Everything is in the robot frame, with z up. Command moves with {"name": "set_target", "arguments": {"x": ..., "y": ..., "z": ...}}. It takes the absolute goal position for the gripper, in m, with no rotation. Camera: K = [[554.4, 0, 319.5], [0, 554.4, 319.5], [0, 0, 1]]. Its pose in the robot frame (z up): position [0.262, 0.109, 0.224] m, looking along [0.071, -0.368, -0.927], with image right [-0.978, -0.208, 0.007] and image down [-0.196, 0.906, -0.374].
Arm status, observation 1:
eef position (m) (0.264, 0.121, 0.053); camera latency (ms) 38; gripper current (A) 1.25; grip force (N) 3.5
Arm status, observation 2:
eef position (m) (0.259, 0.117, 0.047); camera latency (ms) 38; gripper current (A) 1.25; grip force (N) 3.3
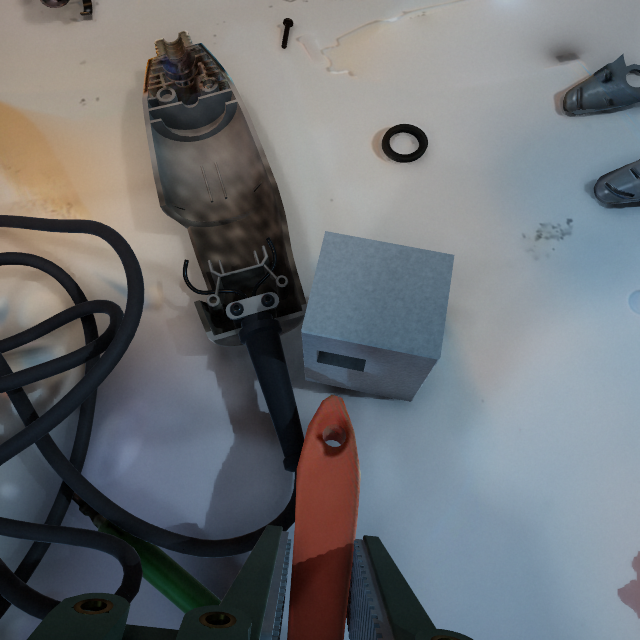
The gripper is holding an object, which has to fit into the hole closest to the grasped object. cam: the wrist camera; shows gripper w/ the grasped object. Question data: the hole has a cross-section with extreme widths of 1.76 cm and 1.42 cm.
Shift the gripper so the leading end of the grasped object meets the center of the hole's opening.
{"name": "set_target", "arguments": {"x": 0.260, "y": 0.102, "z": 0.050}}
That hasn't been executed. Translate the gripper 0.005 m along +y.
{"name": "set_target", "arguments": {"x": 0.259, "y": 0.122, "z": 0.047}}
